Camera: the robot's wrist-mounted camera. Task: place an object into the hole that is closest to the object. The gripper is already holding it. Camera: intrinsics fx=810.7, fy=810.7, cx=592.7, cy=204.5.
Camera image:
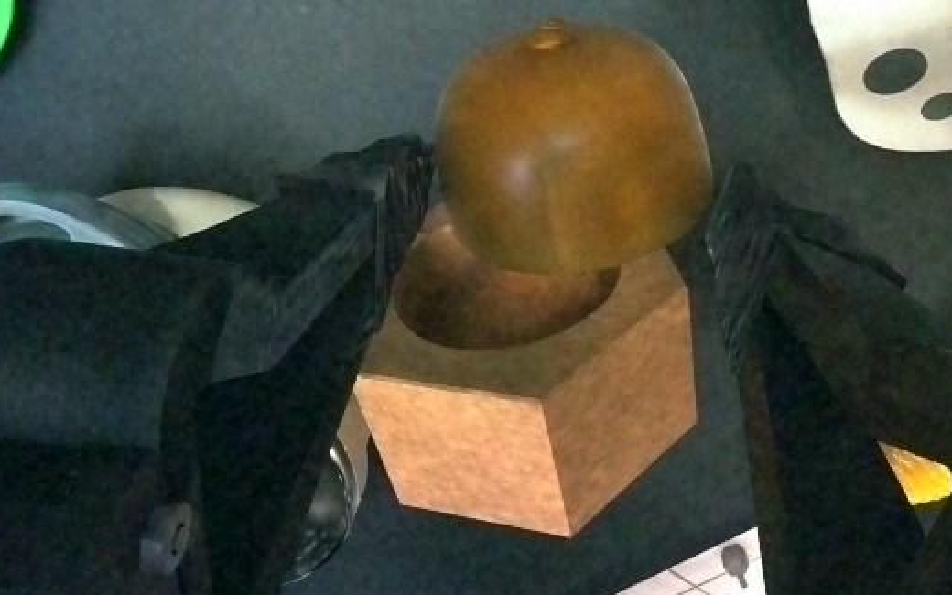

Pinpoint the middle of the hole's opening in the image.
(507, 269)

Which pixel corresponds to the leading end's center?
(580, 195)

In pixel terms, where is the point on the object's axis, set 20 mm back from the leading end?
(563, 92)

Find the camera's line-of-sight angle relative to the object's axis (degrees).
55°

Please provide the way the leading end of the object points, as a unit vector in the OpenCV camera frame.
[0.12, 0.81, 0.58]

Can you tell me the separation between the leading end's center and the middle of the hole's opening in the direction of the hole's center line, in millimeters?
32.7 mm

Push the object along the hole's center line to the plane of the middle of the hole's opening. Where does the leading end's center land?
(601, 333)

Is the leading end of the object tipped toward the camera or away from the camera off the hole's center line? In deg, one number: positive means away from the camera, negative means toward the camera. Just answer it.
1

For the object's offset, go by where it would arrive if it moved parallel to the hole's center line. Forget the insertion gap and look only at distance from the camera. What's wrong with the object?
Too close to the camera.

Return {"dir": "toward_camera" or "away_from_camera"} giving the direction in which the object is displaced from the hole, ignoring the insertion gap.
{"dir": "toward_camera"}
